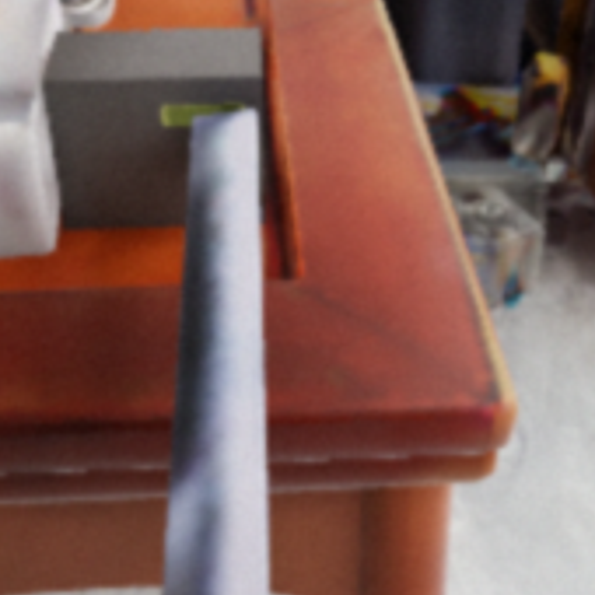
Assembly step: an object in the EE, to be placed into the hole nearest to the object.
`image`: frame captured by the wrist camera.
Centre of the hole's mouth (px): (204, 115)
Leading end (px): (224, 117)
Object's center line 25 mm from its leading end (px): (223, 164)
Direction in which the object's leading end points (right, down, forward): [-0.06, -0.59, 0.81]
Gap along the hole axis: 5.9 mm
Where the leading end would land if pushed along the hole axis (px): (224, 107)

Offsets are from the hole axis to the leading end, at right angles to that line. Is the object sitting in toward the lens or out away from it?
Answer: in

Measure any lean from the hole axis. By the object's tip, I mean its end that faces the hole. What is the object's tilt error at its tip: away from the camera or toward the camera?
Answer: The tip is off by 2° toward the camera.

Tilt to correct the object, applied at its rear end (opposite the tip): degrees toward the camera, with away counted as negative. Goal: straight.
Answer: 2°
